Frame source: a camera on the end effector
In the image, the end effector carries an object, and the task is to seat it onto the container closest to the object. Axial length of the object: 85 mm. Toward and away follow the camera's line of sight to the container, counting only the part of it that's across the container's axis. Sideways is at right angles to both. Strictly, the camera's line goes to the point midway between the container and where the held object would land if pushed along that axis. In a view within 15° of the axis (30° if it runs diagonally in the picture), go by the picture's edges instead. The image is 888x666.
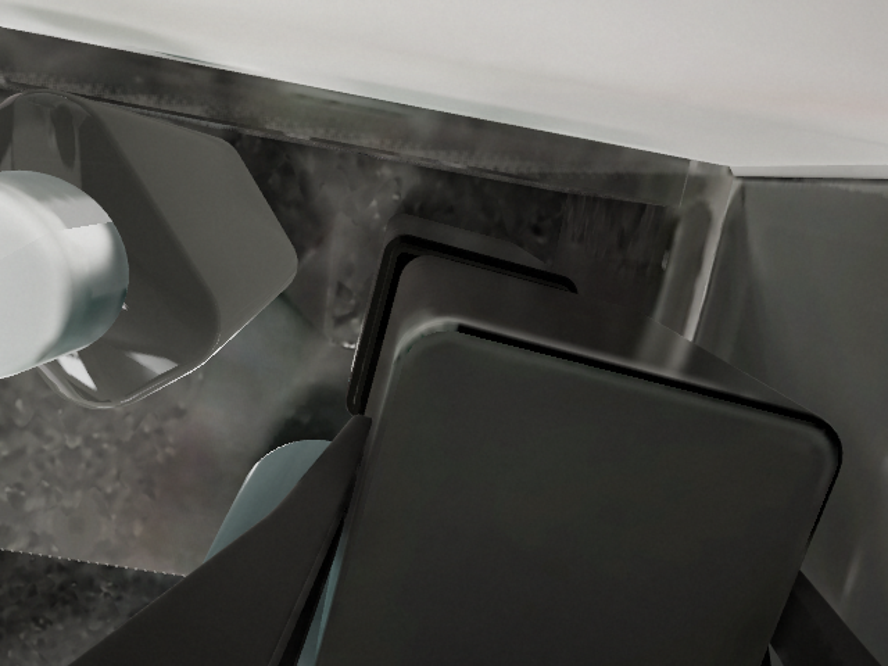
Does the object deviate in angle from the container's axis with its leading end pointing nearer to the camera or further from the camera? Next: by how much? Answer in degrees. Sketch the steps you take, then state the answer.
If it were straight, the object would be seen about 20° from end-on
It's seen about 19° from end-on
Its tail end leans 20 - 19 = 1° nearer to the camera, so its leading end points further from the camera
Final answer: 1° further

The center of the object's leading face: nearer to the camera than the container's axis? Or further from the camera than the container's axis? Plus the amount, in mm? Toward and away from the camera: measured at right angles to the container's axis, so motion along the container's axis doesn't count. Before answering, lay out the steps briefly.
Leading end at [499, 402], container at [463, 356]
Gap along the axis ≈ 46.0 mm
Pushed straight on, it lands at [480, 357]
Its miss has a component of 7.3 px further from the camera
Scale that way ≈ 2.93 px/mm
Offset = 7.3 / 2.93 = 2.5 mm
Final answer: 2.5 mm further

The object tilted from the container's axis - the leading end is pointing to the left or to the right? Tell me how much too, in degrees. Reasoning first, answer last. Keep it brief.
Leading end at [499, 402]
50 mm back along its center line: [532, 480]
If it were straight, that would be at [535, 483]
The difference has a component of 2.3 px to the left
At about 5.07 px/mm, that's 2.3 / 5.07 = 0.5 mm
Its tail end leans asin(0.5 / 50) = 1° that way, so its leading end points to the right
Final answer: 1° right

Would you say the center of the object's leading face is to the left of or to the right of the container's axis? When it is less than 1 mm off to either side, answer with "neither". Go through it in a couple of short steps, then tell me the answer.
Leading end at [499, 402], container at [463, 356]
Gap along the axis ≈ 46.0 mm
Pushed straight on, it lands at [480, 357]
Its miss has a component of 15.1 px to the right
Scale that way ≈ 3.05 px/mm
Offset = 15.1 / 3.05 = 5.0 mm
Final answer: right

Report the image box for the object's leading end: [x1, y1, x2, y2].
[345, 248, 659, 540]

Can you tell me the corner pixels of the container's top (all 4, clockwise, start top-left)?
[397, 242], [578, 292], [523, 461], [350, 419]

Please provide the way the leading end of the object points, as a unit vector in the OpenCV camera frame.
[-0.05, -0.21, 0.98]

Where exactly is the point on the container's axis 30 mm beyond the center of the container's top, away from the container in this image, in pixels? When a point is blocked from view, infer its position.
[472, 383]

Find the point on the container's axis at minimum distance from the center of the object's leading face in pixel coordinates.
[479, 401]
